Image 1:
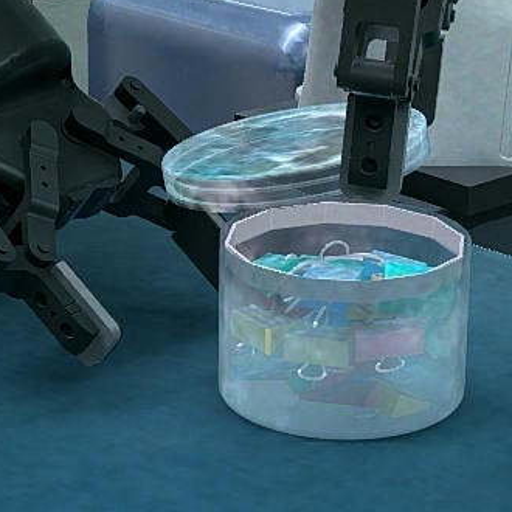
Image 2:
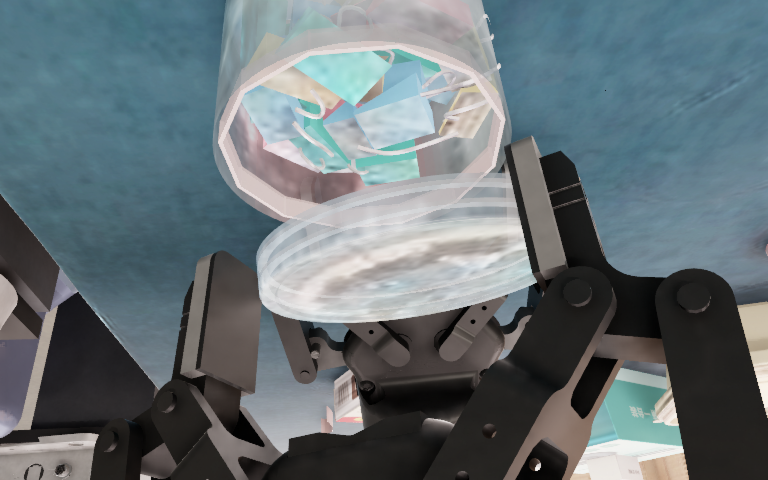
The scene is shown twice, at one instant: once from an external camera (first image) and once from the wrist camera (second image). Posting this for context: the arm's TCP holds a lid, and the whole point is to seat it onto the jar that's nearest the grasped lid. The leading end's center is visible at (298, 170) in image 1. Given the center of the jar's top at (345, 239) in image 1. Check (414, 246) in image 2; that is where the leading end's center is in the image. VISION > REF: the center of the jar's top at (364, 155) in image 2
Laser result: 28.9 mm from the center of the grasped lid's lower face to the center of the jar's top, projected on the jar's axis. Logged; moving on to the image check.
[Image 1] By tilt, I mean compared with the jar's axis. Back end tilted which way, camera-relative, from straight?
Away from the camera.
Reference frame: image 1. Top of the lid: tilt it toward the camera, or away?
Toward
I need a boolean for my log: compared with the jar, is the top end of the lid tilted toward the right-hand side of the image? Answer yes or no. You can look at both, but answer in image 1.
no
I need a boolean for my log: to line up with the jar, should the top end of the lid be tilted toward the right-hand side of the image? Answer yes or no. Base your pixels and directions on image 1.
yes
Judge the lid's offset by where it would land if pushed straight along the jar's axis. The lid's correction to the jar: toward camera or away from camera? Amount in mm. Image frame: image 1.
Away from camera, 4.0 mm.
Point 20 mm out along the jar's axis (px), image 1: (347, 190)
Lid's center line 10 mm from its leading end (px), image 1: (294, 144)
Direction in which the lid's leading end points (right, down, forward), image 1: [0.15, 0.95, 0.28]
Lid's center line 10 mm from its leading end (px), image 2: (419, 274)
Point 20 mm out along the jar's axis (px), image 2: (367, 204)
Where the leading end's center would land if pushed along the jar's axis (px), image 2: (405, 174)
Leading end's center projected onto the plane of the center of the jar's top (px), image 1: (297, 241)
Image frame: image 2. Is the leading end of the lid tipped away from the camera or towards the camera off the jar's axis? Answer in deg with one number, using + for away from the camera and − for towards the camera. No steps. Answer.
-10
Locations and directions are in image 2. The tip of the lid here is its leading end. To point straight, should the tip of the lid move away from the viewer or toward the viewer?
away
